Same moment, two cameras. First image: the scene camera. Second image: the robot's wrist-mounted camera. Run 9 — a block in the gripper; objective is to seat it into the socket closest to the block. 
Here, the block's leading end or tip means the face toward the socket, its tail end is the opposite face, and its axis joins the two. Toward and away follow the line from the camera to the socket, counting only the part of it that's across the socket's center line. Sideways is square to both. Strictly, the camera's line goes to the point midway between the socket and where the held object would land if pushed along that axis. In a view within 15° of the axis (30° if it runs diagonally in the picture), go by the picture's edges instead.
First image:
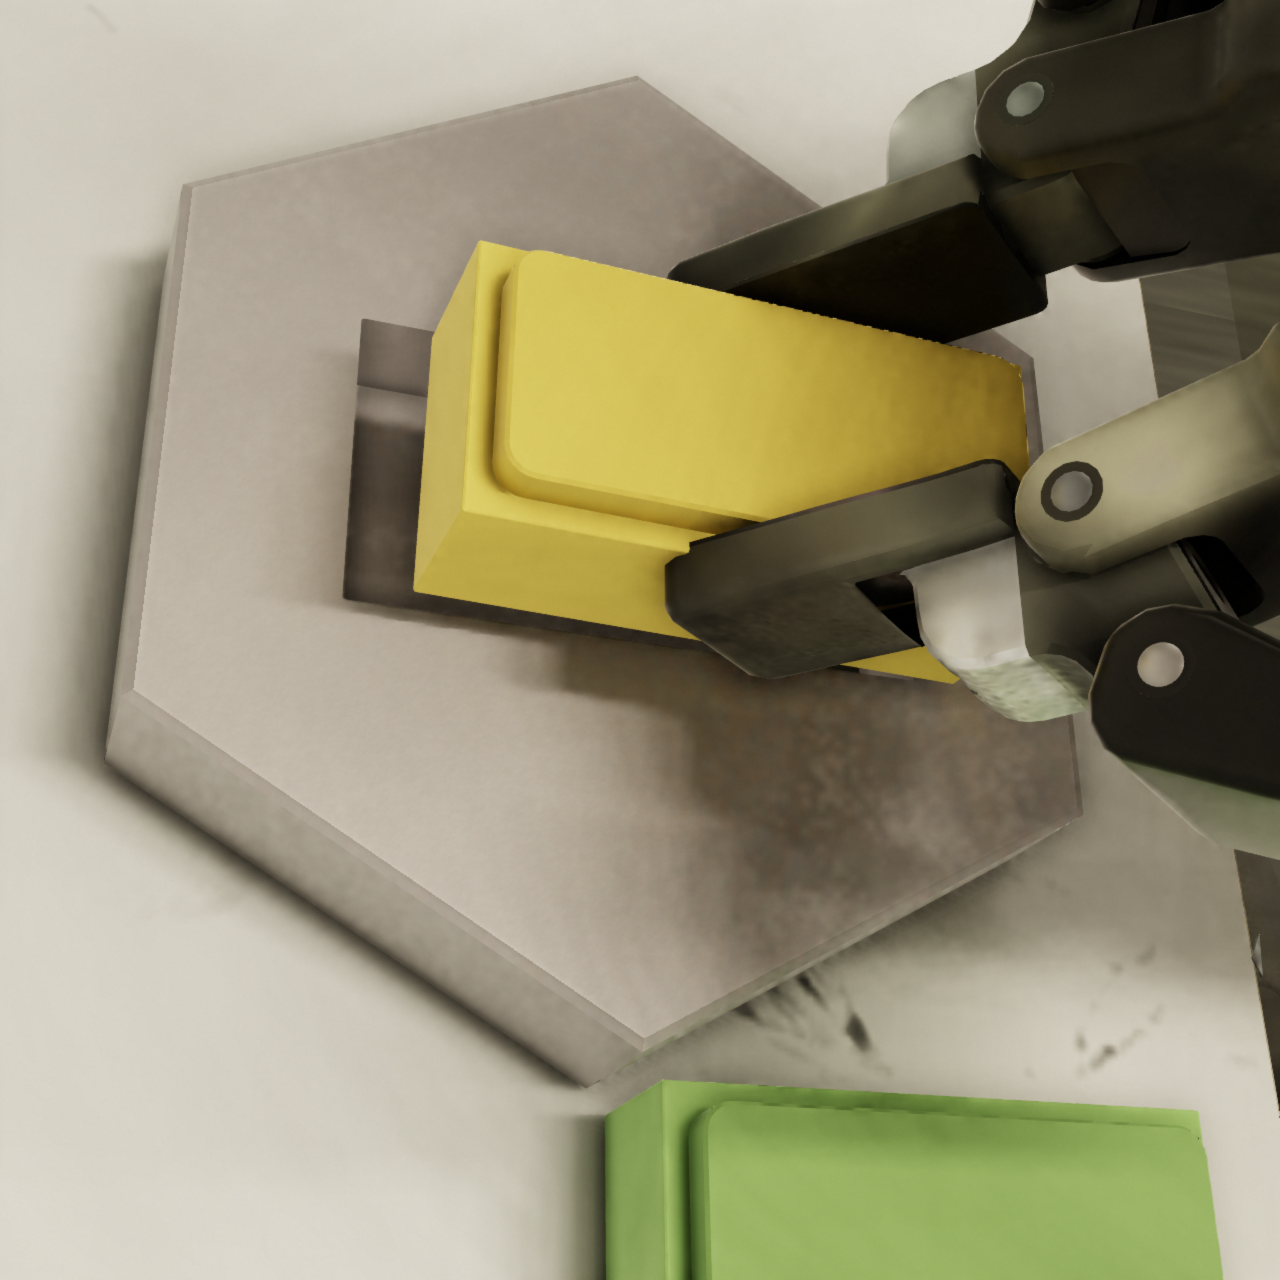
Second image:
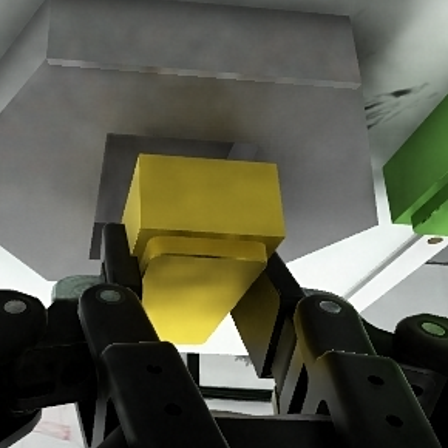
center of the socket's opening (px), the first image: [641, 501]
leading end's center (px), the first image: [696, 513]
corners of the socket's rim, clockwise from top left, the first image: [361, 317], [895, 418], [914, 680], [342, 599]
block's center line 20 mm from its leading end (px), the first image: [767, 428]
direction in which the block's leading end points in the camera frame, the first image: [-0.35, 0.39, 0.86]
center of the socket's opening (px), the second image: [159, 211]
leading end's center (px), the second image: [178, 227]
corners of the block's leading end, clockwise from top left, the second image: [139, 153], [277, 163], [205, 279], [107, 273]
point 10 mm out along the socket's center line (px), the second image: [159, 243]
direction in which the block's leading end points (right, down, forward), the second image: [0.02, -0.91, 0.42]
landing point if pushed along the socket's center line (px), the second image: [177, 205]
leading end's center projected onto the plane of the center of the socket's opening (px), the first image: [675, 540]

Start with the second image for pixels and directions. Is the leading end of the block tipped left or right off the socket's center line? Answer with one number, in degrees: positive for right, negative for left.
-1

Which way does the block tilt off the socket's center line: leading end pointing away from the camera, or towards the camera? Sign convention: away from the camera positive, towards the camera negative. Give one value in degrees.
+1

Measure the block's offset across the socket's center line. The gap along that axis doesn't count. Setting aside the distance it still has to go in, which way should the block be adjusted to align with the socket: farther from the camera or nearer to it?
Farther

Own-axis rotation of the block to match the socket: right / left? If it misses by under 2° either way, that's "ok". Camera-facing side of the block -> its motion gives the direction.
ok

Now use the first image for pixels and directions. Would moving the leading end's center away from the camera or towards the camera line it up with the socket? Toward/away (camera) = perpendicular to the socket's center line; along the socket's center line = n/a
away
